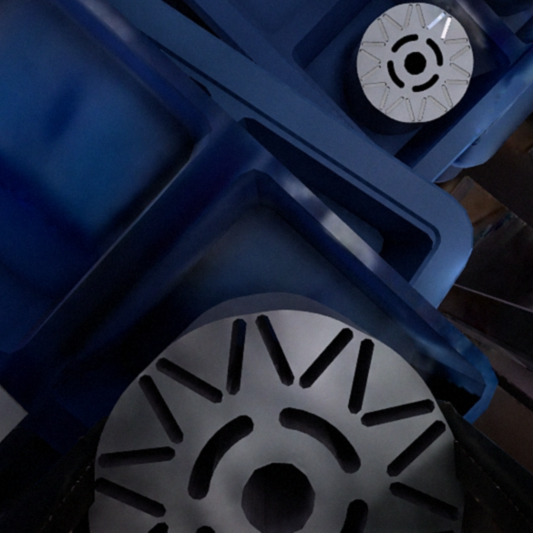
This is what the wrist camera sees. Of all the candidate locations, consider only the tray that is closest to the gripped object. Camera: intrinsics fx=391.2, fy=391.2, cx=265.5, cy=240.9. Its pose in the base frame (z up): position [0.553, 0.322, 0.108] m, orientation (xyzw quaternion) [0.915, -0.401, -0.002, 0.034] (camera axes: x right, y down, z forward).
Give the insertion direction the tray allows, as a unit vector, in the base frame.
[0.00, 0.00, -1.00]
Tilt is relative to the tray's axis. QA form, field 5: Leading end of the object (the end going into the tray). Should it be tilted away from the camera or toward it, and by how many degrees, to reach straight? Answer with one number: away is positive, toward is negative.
-6°
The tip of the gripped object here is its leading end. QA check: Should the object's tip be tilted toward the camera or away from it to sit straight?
The tip should be tilted 6° toward the camera.
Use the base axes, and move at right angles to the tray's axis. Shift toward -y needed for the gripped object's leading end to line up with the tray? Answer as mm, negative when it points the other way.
-2.7
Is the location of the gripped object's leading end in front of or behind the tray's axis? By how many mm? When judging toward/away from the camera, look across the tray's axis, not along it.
Behind, 4.3 mm
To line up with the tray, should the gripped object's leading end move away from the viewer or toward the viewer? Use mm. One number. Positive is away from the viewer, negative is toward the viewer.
-4.3
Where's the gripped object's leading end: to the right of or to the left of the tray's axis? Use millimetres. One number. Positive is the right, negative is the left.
-0.7
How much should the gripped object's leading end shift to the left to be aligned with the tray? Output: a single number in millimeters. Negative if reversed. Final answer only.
-0.7
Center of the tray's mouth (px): [271, 387]
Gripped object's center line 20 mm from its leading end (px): [274, 448]
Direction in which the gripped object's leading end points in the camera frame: [-0.02, 0.04, 1.00]
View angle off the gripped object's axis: 22 degrees
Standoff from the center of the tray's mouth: 10.2 mm
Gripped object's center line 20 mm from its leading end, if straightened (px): [274, 456]
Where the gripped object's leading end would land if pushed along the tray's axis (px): [270, 400]
